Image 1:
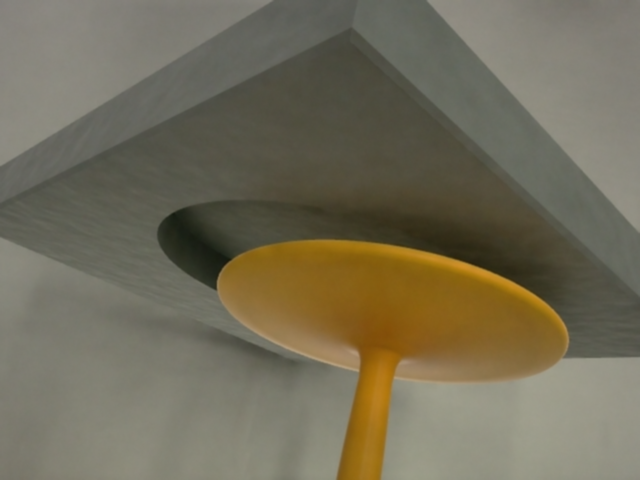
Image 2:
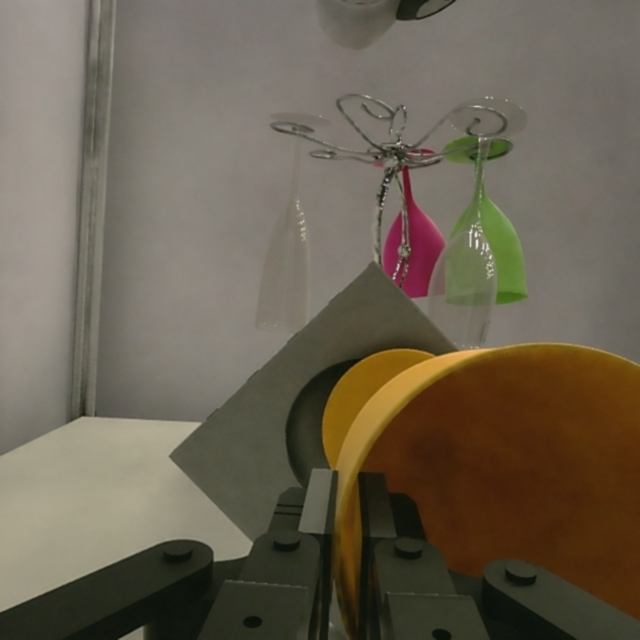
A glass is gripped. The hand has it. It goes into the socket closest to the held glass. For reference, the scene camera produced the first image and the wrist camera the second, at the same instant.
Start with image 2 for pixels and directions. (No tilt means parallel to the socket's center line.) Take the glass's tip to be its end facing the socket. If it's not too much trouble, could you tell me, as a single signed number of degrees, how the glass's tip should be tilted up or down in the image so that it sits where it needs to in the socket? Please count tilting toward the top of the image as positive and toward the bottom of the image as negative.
+3°

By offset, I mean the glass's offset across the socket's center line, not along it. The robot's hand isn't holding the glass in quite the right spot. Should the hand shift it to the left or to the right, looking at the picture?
It should shift it to the left.

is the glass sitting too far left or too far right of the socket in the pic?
too far right

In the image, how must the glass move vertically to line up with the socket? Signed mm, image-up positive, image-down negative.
-5.3 mm

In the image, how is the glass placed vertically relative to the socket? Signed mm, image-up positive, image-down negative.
+5.3 mm
